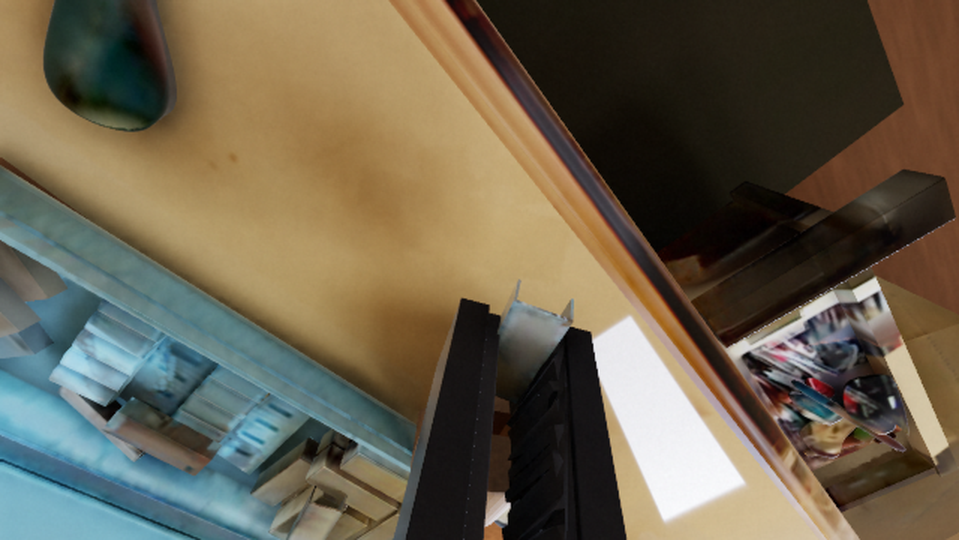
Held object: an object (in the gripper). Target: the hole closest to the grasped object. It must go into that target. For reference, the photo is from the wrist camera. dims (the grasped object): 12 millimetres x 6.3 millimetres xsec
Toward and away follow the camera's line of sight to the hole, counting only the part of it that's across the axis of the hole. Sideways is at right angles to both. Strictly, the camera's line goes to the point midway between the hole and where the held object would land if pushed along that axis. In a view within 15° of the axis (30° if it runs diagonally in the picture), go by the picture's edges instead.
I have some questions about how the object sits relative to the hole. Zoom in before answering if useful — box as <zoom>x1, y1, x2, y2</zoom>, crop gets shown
<zoom>390, 260, 610, 480</zoom>
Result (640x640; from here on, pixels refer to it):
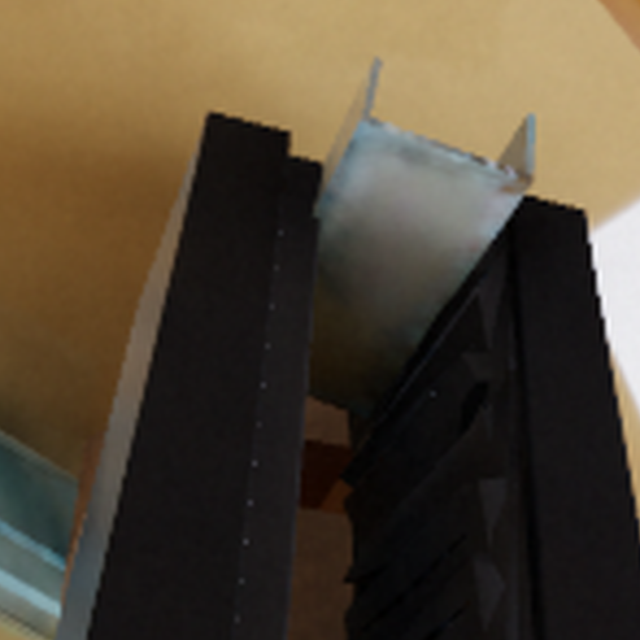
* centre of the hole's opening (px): [298, 471]
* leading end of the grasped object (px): [307, 362]
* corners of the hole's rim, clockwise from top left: [238, 427], [359, 448], [361, 517], [233, 496]
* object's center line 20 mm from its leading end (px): [385, 230]
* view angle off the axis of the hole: 29.9 degrees
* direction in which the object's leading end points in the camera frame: [-0.26, 0.70, 0.66]
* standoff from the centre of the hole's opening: 19 mm
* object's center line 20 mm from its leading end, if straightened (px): [382, 227]
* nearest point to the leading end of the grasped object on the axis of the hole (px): [357, 376]
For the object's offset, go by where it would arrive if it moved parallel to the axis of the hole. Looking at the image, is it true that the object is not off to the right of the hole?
Yes
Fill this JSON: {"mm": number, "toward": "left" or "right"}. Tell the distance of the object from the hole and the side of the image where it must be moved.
{"mm": 4, "toward": "right"}
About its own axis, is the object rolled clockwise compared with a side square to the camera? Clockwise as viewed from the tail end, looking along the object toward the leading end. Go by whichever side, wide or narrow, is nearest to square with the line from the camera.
no
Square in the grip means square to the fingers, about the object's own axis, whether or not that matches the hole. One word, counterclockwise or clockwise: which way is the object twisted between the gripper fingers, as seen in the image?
clockwise
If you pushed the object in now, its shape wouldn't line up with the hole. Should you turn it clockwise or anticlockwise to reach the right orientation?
Turn it anticlockwise.
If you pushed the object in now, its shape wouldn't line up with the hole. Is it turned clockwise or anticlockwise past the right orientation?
It's turned clockwise past it.
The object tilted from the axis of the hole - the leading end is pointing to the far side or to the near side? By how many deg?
0.1 degrees to the far side
